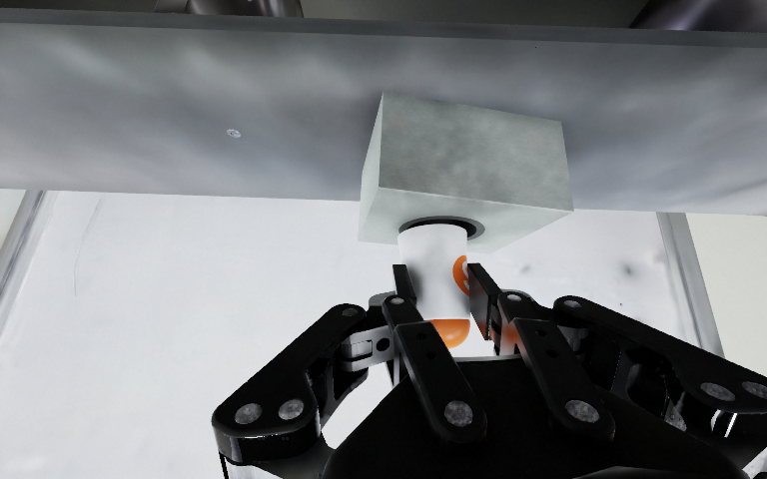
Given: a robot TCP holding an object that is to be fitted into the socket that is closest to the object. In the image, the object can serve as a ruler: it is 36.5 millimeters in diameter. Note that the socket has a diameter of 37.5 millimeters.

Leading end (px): (431, 236)
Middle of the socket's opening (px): (440, 231)
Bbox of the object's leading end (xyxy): [397, 223, 466, 246]
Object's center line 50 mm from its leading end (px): (440, 333)
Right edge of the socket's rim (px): (476, 231)
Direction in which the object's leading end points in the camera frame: [-0.03, -0.95, 0.32]
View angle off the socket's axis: 71°
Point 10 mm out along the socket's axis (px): (441, 249)
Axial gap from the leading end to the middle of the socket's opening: 3.8 mm
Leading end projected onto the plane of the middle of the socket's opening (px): (431, 229)
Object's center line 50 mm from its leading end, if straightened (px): (431, 333)

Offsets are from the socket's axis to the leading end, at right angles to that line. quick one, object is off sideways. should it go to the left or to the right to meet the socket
to the right

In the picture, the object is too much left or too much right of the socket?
Too much left

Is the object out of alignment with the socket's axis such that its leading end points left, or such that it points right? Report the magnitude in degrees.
Left, 4°

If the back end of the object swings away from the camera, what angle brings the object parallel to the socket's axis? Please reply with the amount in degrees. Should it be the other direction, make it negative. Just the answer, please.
1

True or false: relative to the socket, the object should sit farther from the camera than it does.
True

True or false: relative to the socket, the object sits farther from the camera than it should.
False
